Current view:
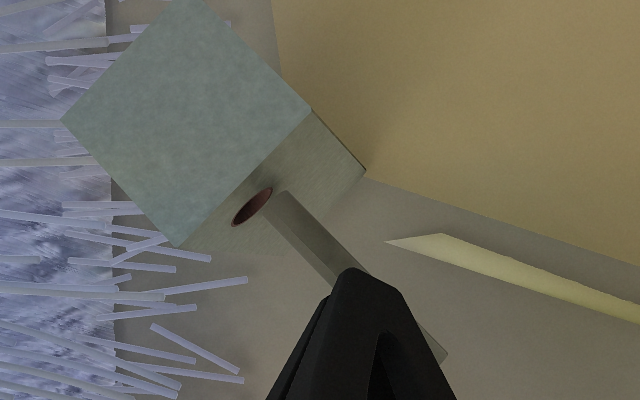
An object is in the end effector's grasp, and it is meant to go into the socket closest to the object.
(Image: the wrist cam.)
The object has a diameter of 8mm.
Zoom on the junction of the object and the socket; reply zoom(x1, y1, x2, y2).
zoom(210, 150, 360, 300)
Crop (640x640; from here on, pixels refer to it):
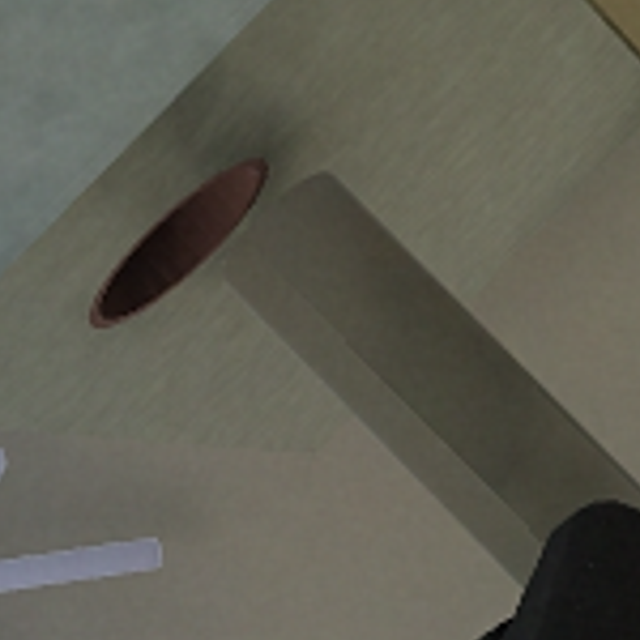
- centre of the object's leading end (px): [273, 222]
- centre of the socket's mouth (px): [179, 244]
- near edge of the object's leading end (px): [262, 209]
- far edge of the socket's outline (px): [199, 262]
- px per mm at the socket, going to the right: 19.6
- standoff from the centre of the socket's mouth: 2.0 mm
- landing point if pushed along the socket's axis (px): [248, 196]

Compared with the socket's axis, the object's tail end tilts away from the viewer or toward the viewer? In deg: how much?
2 deg away

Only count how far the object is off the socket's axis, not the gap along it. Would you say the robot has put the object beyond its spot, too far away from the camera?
Yes
